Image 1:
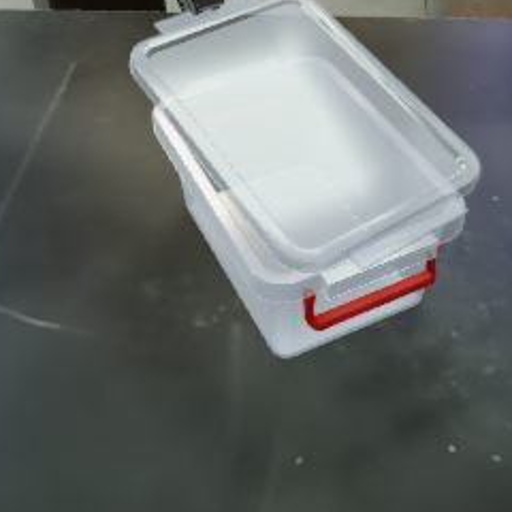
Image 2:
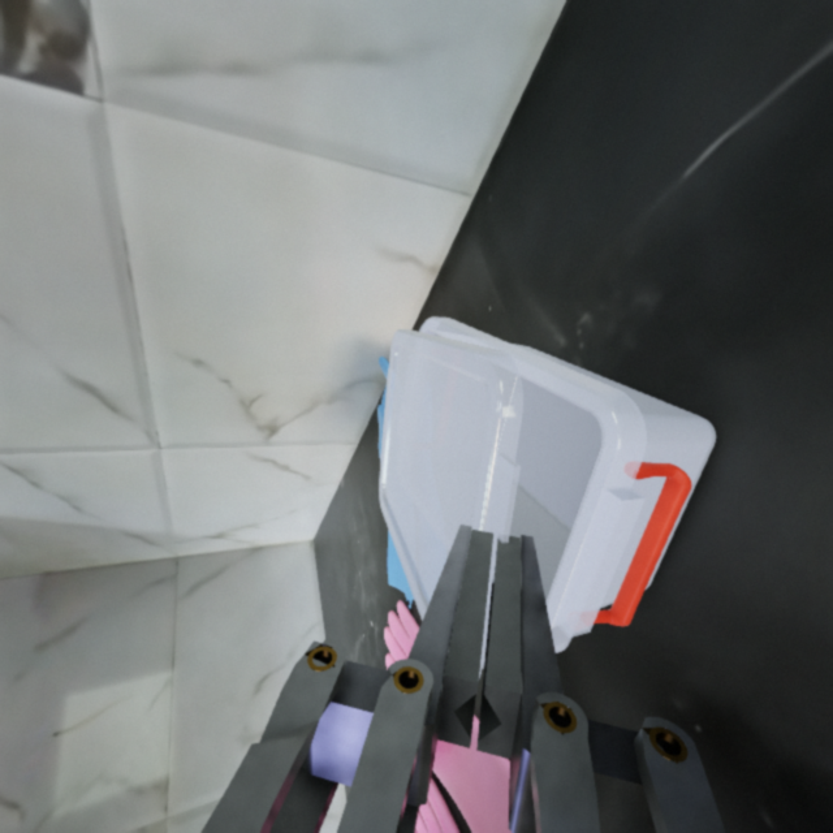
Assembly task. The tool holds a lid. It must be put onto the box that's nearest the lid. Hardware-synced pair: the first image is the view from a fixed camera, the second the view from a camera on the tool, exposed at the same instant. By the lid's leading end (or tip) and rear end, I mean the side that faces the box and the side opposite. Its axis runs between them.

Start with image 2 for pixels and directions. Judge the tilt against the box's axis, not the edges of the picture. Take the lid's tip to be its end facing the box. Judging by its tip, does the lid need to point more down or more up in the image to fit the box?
up

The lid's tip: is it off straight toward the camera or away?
Toward, by 10°.

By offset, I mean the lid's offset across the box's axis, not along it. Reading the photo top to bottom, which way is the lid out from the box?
Toward the bottom

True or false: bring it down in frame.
False

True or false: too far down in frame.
True
